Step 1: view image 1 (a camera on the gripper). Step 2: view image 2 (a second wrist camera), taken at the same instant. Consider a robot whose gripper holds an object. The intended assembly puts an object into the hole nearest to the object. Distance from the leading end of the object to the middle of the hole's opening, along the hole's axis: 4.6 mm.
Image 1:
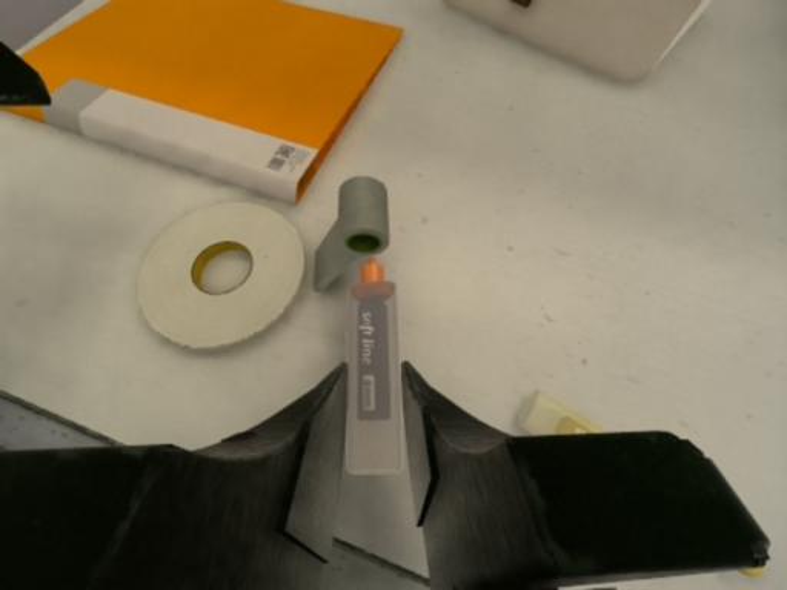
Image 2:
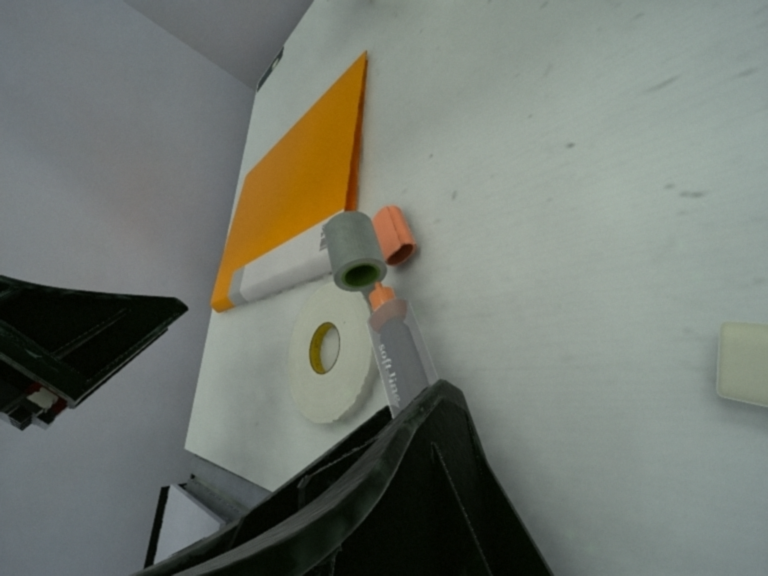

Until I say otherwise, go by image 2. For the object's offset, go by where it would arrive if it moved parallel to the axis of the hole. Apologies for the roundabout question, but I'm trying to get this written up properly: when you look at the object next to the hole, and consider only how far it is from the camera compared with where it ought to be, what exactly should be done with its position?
Move it closer to the camera

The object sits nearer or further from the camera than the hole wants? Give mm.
Further, 2 mm.

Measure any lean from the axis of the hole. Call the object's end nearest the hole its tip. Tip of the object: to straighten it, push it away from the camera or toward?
Away

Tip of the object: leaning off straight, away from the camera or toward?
Toward

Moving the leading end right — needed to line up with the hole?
No

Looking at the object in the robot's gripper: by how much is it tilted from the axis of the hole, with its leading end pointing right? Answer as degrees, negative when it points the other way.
-1
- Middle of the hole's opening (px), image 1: (363, 243)
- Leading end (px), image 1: (372, 256)
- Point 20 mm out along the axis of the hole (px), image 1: (364, 278)
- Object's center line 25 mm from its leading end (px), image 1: (372, 302)
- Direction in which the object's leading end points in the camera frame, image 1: [-0.04, -0.94, 0.35]
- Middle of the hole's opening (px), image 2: (361, 275)
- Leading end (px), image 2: (377, 282)
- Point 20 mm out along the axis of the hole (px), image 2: (370, 310)
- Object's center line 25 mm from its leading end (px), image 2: (392, 328)
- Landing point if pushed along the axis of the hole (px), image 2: (375, 274)
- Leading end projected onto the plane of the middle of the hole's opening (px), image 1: (371, 249)
